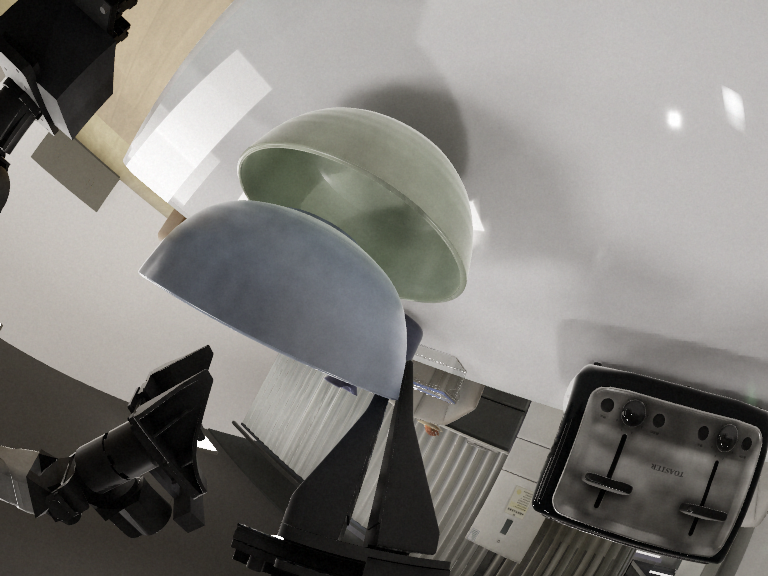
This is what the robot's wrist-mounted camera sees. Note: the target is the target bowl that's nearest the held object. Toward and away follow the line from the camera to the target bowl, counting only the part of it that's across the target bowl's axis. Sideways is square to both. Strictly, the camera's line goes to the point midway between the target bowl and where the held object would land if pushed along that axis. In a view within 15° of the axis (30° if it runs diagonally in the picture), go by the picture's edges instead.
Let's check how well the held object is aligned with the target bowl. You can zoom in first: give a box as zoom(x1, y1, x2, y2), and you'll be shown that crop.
zoom(160, 0, 570, 410)
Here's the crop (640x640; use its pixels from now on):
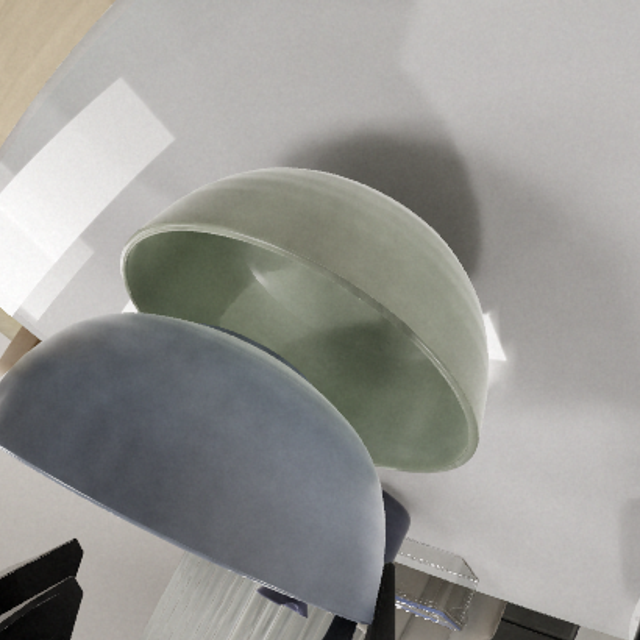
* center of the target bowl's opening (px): (286, 372)
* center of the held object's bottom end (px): (245, 370)
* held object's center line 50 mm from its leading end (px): (172, 510)
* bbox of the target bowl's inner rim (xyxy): [126, 232, 469, 469]
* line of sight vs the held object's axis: 70°
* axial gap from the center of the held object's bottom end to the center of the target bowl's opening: 6 mm
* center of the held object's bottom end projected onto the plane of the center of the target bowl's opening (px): (254, 355)
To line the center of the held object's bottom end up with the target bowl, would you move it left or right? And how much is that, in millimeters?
right, 12 mm
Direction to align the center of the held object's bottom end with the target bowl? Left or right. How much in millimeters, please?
right, 12 mm
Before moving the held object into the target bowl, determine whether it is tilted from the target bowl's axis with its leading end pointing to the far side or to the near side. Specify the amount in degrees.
far side, 2°
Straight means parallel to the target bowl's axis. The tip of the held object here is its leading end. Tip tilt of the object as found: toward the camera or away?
As found, the tip is tilted 2° away from the camera.
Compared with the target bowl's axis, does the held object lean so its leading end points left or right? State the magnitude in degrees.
left, 3°
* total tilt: 3°
